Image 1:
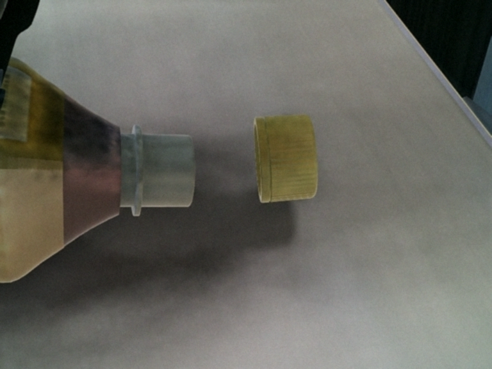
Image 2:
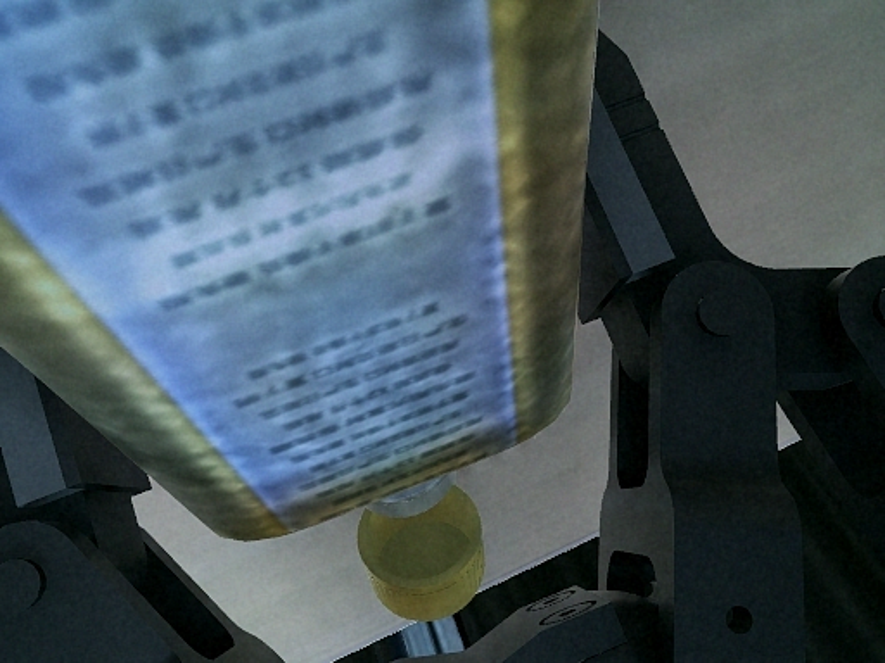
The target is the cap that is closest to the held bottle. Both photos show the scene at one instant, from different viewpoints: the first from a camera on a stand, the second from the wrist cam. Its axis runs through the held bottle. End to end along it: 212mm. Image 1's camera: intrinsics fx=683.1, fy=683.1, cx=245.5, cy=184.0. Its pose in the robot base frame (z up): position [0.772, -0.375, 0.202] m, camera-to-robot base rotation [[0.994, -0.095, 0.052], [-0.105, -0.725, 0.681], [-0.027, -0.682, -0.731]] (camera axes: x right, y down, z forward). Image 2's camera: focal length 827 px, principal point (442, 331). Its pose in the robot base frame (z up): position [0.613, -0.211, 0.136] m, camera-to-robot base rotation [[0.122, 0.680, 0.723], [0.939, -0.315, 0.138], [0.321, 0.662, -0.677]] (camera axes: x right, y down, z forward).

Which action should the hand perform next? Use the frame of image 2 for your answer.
Tilt the held bottle's back end 3 degrees right and 12 degrees to the far side, pivoting on its leading end. Move the held bottle 3 mm to the near side. Then guide it straight in.
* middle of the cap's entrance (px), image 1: (257, 160)
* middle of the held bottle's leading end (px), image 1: (189, 171)
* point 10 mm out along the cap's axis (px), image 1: (229, 162)
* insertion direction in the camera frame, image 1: [1.00, -0.08, 0.03]
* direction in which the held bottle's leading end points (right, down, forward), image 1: [0.97, 0.00, 0.24]
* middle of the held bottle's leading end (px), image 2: (401, 463)
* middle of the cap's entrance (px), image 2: (418, 529)
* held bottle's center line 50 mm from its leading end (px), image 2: (358, 354)
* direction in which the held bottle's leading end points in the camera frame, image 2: [0.11, 0.51, 0.85]
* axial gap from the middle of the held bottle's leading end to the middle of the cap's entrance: 24 mm
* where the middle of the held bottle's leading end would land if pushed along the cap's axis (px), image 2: (414, 520)
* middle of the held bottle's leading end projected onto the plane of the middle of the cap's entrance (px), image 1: (257, 165)
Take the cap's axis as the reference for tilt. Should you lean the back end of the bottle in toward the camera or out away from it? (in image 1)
away
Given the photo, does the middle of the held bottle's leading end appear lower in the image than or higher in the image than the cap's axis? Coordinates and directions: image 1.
lower
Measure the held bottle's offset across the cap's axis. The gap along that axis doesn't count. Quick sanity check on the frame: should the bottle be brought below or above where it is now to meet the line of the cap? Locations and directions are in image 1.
Above
